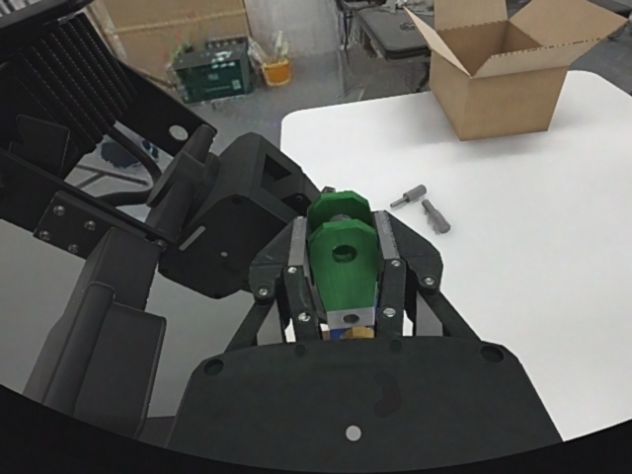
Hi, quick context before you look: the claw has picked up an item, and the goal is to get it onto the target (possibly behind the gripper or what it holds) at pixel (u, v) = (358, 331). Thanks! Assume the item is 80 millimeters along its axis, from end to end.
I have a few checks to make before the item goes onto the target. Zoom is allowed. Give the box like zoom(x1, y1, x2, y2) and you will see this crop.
zoom(290, 250, 400, 360)
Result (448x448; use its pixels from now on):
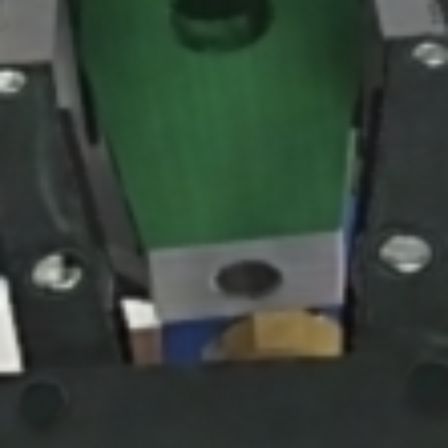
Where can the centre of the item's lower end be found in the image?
x=243, y=256
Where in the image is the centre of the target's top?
x=279, y=329
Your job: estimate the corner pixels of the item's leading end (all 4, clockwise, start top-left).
x=147, y=209, x=325, y=190, x=345, y=307, x=155, y=326
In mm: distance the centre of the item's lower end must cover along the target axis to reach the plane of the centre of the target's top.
26.1 mm
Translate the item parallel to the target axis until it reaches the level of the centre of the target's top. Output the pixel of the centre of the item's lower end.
x=254, y=351
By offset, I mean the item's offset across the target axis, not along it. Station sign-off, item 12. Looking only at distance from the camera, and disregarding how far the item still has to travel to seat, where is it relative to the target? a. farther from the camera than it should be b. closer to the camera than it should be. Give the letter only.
b
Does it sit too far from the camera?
No.
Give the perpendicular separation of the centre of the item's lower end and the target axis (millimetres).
5.4 mm
